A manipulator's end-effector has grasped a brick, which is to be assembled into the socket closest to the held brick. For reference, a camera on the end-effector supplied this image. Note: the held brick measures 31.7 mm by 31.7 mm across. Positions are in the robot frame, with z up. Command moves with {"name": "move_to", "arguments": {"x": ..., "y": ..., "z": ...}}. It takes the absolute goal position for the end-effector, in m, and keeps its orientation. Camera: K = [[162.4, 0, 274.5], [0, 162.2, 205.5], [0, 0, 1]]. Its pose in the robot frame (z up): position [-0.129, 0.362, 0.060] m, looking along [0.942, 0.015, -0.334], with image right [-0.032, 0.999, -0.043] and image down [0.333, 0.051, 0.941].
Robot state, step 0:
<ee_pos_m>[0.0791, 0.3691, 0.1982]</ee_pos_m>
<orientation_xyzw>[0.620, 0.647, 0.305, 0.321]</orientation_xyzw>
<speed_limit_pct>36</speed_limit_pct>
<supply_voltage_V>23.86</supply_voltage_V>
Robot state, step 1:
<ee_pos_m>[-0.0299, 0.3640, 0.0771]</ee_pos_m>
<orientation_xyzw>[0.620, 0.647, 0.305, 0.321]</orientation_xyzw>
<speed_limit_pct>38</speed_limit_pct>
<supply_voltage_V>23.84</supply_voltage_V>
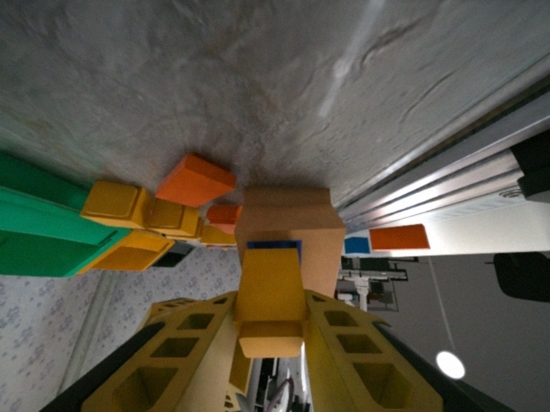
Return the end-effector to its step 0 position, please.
{"name": "move_to", "arguments": {"x": 0.0791, "y": 0.3691, "z": 0.1982}}

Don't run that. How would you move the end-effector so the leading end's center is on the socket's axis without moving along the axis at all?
{"name": "move_to", "arguments": {"x": -0.0298, "y": 0.3663, "z": 0.0771}}

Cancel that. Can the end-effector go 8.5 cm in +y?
{"name": "move_to", "arguments": {"x": -0.0299, "y": 0.4490, "z": 0.0771}}
